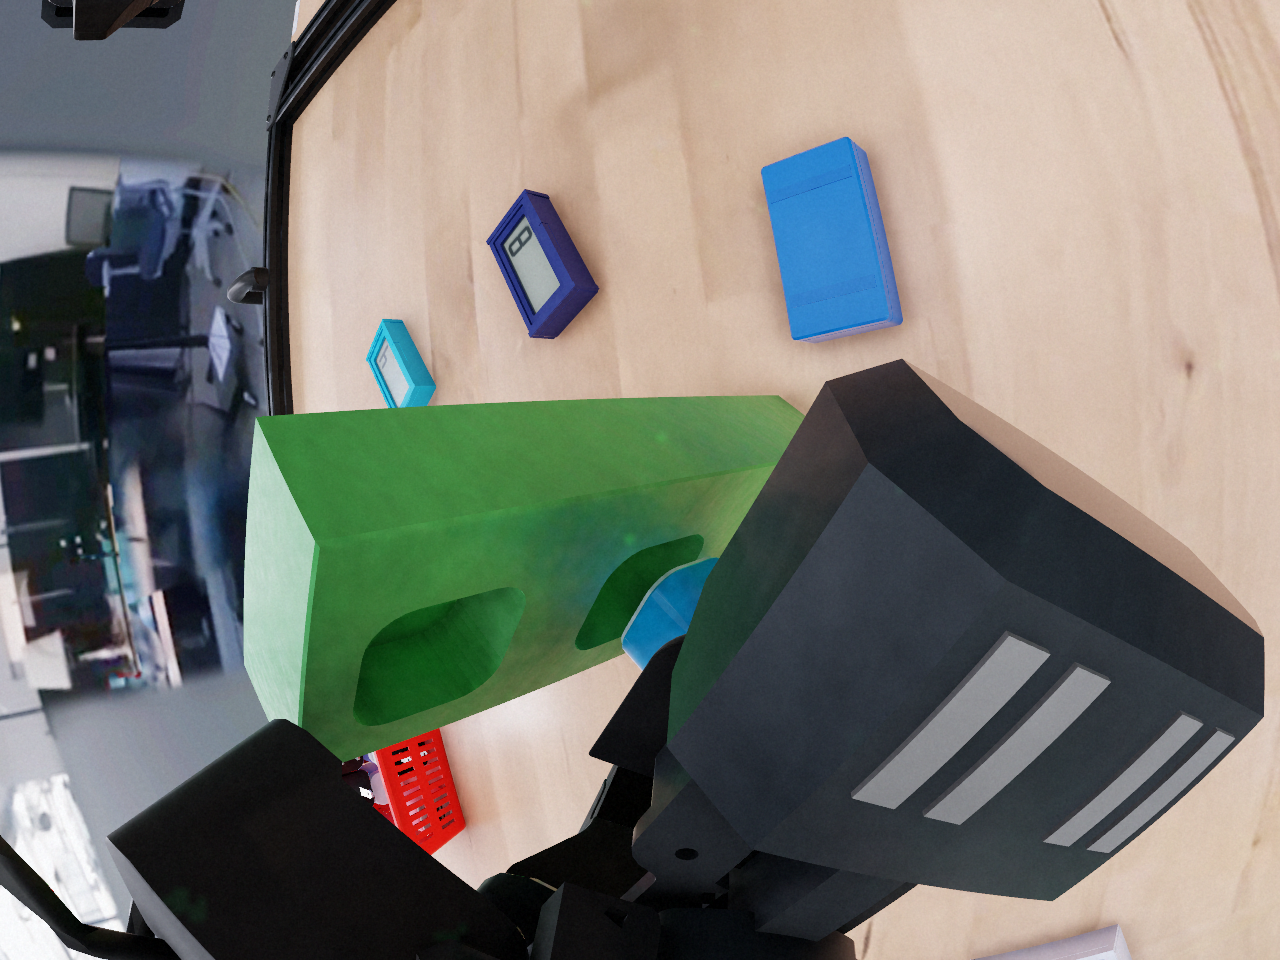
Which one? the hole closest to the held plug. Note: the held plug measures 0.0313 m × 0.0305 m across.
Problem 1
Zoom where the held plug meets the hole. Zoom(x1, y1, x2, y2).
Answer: zoom(480, 460, 780, 760)
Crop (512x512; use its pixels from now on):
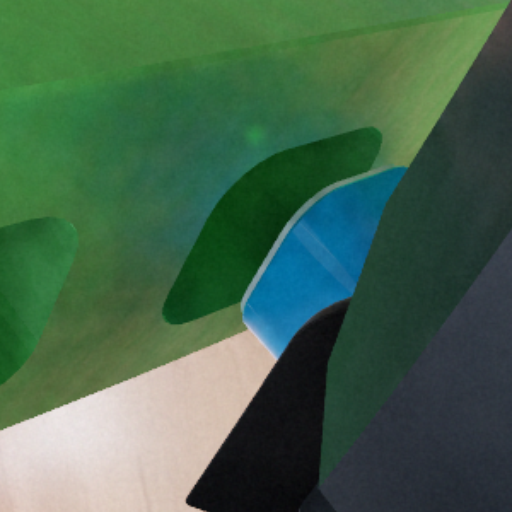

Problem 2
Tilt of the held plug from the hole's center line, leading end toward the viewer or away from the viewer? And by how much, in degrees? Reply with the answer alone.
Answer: 1 deg toward

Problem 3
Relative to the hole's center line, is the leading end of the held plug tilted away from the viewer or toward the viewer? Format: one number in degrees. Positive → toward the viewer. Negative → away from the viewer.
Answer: +1

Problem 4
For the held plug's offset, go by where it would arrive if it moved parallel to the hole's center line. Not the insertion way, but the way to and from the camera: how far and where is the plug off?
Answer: 11.6 mm too far from the camera

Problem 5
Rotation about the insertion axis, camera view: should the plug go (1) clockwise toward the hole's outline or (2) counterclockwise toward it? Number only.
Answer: 2

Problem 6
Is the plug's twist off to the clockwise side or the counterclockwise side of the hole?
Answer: clockwise

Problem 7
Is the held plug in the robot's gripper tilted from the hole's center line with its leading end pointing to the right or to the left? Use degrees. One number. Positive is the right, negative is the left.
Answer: -1
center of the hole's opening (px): x=275, y=227
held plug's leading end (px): x=317, y=235
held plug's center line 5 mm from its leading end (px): x=339, y=256
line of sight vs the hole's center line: 68 deg
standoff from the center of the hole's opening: 1.3 mm
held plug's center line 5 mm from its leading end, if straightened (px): x=338, y=256
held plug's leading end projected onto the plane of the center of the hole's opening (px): x=312, y=229
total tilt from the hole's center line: 2 deg
